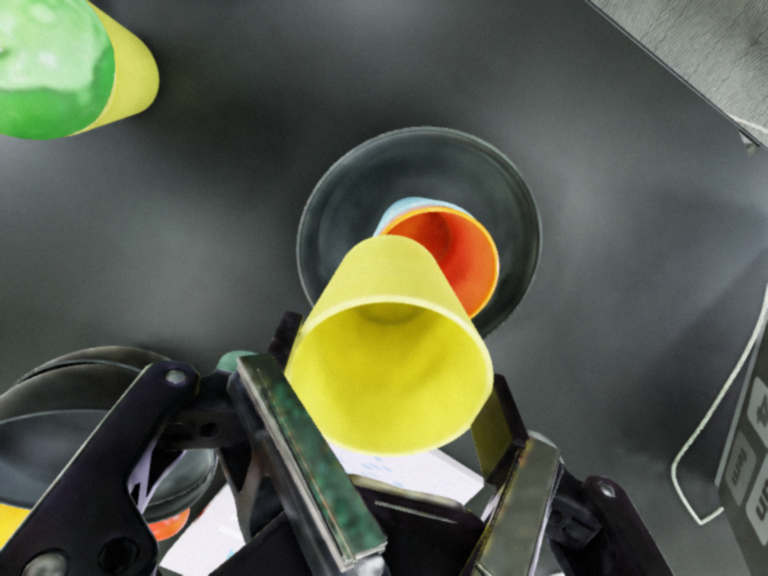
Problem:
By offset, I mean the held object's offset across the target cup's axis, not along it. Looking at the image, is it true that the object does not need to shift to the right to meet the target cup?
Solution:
No

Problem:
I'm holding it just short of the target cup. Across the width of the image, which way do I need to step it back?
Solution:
To the right.

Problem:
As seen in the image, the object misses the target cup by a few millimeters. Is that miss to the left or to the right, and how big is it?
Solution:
To the left, 25 mm

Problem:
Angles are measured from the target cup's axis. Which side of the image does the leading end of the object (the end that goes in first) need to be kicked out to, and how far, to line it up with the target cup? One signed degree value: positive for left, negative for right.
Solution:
6.2°

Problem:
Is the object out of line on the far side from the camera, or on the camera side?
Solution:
On the camera side, 11 mm.

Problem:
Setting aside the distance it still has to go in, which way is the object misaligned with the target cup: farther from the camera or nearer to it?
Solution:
Nearer

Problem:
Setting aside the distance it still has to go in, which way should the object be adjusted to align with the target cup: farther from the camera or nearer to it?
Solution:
Farther

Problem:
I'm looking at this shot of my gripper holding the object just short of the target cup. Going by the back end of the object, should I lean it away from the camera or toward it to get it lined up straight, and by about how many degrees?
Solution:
Toward the camera, 6.1°

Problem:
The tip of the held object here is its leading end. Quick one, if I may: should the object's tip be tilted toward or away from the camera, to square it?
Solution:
Away

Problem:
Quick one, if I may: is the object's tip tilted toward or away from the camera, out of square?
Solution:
Toward
